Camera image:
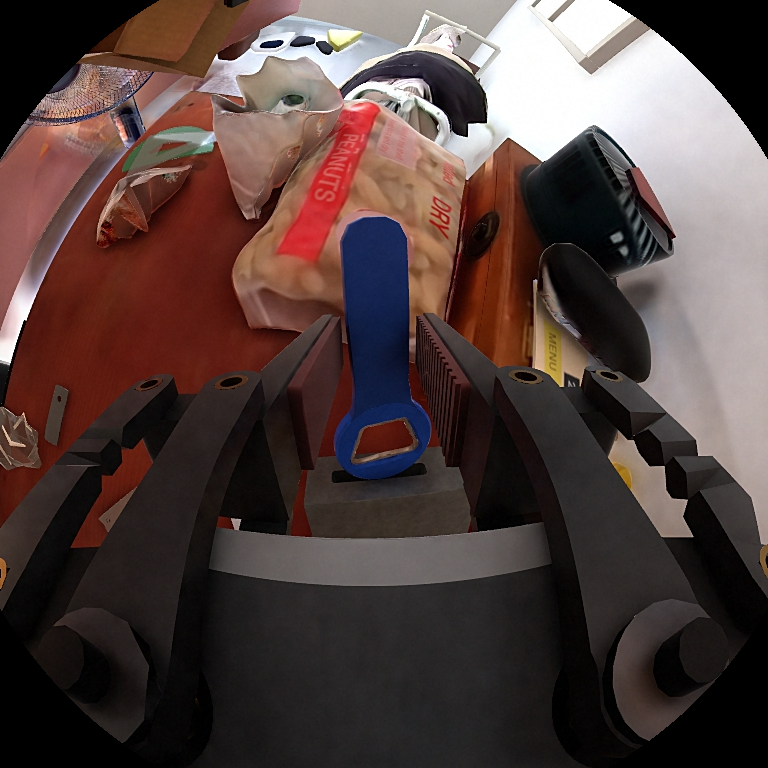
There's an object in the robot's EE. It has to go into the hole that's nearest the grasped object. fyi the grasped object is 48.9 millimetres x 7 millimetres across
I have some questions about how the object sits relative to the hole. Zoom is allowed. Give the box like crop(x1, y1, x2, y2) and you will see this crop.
crop(130, 180, 500, 550)
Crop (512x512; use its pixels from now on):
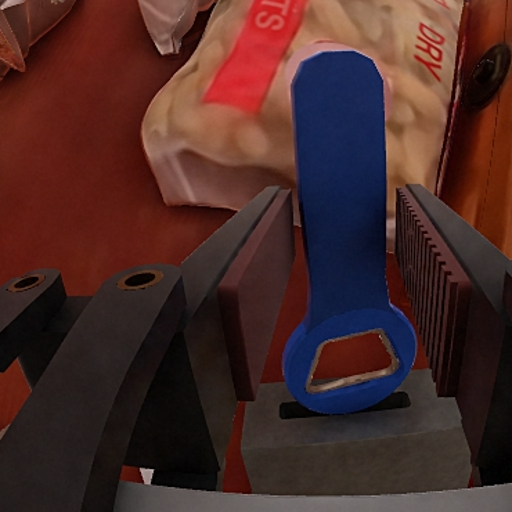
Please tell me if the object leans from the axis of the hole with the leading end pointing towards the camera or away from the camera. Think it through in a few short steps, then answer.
Leading end at [353, 407]
50 mm back along its center line: [348, 299]
If it were straight, that would be at [350, 291]
The difference has a component of 6.9 px towards the camera
At about 1.36 px/mm, that's 6.9 / 1.36 = 5.1 mm
Its tail end leans asin(5.1 / 50) = 6° that way, so its leading end points away from the camera
=> Away
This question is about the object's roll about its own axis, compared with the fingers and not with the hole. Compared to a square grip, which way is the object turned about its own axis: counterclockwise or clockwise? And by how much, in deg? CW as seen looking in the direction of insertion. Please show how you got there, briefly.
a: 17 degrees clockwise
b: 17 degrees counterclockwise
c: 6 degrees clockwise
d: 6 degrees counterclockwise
Across its leading end, its midline runs from [332, 412] to [374, 401]
Square in the fingers, that would run from [332, 407] to [375, 406]
So it's rolled about 17° counterclockwise
=> b
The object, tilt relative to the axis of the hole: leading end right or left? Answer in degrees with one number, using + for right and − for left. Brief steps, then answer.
Leading end at [353, 407]
50 mm back along its center line: [348, 299]
If it were straight, that would be at [350, 291]
The difference has a component of 2.6 px left
At about 3.09 px/mm, that's 2.6 / 3.09 = 0.8 mm
Its tail end leans asin(0.8 / 50) = 1° that way, so its leading end points right
=> 1
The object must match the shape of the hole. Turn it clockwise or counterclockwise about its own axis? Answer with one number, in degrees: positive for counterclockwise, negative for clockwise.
-11
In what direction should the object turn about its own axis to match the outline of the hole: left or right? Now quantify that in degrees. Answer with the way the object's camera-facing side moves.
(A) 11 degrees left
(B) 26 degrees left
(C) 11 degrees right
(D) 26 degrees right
A
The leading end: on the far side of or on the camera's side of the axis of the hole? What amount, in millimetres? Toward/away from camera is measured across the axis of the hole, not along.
Camera's side, 2.0 mm
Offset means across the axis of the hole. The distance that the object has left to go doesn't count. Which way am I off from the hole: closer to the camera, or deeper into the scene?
Closer to the camera.
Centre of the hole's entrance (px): [344, 405]
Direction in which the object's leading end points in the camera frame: [0.04, 0.86, 0.50]
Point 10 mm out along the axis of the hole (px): [343, 386]
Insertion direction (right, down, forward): [0.03, 0.91, 0.41]
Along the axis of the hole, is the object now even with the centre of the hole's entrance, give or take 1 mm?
Yes
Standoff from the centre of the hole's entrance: 0.8 mm
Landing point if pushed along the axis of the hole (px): [353, 408]
